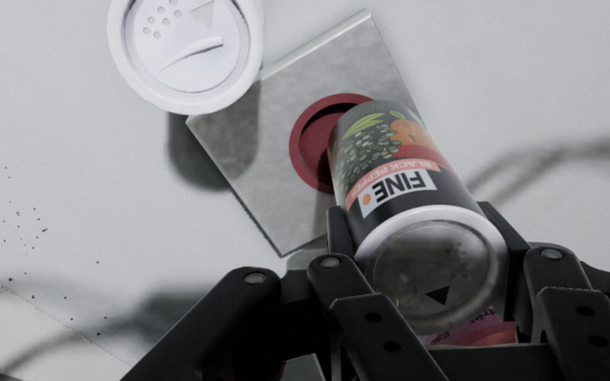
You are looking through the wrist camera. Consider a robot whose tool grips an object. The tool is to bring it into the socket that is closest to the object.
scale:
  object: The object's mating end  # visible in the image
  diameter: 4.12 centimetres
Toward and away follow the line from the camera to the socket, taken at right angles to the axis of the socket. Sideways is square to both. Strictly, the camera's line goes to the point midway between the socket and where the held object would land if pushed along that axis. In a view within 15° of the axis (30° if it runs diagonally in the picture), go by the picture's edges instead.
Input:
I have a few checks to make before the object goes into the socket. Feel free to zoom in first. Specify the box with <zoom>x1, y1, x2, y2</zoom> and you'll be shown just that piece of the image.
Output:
<zoom>220, 40, 530, 350</zoom>
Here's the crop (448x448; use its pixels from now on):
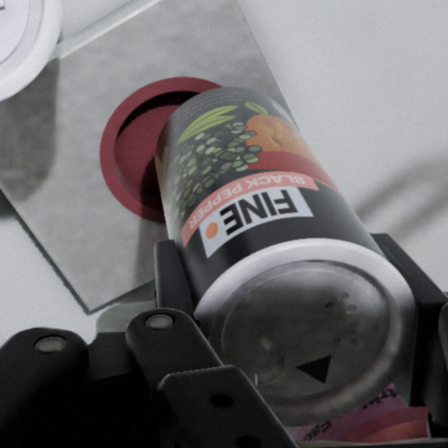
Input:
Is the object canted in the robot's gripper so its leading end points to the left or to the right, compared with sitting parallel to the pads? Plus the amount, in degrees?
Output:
Left, 3°
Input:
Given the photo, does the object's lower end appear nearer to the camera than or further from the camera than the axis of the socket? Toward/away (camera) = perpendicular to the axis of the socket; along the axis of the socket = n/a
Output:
Nearer
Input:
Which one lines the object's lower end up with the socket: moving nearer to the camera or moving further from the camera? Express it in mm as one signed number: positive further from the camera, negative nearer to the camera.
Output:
3.8
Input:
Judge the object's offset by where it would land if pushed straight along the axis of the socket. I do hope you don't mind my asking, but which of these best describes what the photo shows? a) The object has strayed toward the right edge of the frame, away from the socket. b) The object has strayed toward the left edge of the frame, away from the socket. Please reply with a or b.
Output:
a
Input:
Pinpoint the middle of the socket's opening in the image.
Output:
(179, 154)
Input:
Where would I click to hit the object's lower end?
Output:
(226, 155)
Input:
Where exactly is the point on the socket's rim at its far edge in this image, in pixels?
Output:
(199, 208)
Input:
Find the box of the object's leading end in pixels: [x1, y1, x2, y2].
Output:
[155, 86, 297, 218]
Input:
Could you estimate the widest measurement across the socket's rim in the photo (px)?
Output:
133 px
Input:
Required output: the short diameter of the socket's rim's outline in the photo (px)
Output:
120 px
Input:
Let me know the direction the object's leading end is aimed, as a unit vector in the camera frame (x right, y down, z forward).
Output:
[-0.04, -0.47, 0.88]
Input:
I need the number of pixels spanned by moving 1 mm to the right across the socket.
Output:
3.2
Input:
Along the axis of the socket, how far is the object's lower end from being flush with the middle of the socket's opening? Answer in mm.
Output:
20.4 mm
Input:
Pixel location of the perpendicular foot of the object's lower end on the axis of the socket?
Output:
(187, 181)
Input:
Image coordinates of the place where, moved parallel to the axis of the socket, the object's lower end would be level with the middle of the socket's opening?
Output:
(215, 129)
